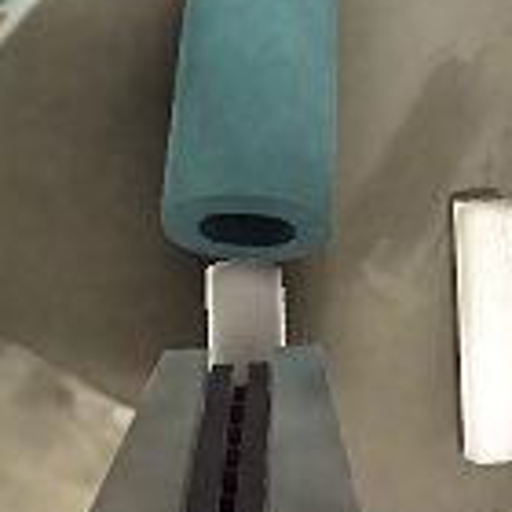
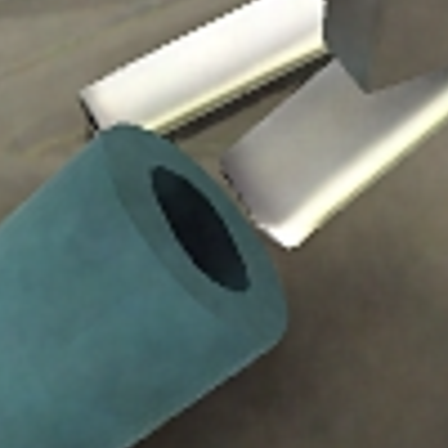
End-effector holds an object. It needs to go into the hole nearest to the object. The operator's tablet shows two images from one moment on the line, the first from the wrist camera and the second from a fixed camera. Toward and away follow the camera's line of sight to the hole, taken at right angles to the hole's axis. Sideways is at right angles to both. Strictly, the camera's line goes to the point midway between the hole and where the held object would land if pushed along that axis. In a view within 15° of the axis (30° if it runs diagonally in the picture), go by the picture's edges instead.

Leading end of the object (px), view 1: (243, 266)
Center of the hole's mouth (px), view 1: (246, 230)
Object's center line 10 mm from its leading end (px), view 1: (247, 359)
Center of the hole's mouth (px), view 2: (200, 228)
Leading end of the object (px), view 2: (251, 205)
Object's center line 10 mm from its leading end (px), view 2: (364, 111)
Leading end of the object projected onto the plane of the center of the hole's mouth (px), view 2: (213, 235)
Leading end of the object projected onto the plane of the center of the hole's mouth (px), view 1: (245, 236)
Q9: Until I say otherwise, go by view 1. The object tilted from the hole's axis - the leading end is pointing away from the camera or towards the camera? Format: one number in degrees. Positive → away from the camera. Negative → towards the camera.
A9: -6
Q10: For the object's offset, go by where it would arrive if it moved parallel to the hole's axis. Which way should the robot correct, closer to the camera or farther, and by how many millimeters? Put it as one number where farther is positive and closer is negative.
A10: -1.5 mm
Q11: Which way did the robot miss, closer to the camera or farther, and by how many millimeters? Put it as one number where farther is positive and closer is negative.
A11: +1.5 mm
